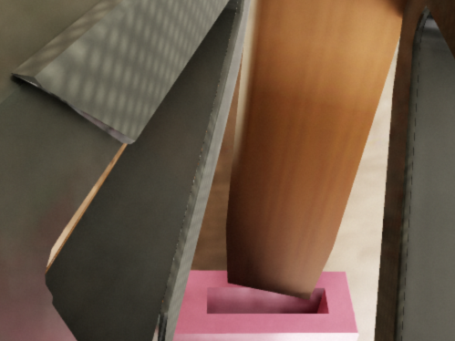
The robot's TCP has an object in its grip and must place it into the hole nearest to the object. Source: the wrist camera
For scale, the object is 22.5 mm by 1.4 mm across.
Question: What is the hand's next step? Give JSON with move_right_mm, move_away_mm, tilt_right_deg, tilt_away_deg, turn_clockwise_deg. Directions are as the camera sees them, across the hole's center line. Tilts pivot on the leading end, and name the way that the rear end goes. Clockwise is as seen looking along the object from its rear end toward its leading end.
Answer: {"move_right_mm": 0.3, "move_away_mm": -1.7, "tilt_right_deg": 0, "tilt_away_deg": 1, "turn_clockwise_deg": -13}
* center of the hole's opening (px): [267, 300]
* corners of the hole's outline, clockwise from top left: [207, 287], [324, 287], [329, 313], [206, 313]
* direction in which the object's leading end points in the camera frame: [-0.11, 0.73, 0.67]
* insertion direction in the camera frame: [-0.11, 0.75, 0.65]
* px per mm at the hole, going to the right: 4.3
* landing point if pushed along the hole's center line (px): [267, 293]
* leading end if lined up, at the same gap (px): [268, 295]
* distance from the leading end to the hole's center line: 1.7 mm
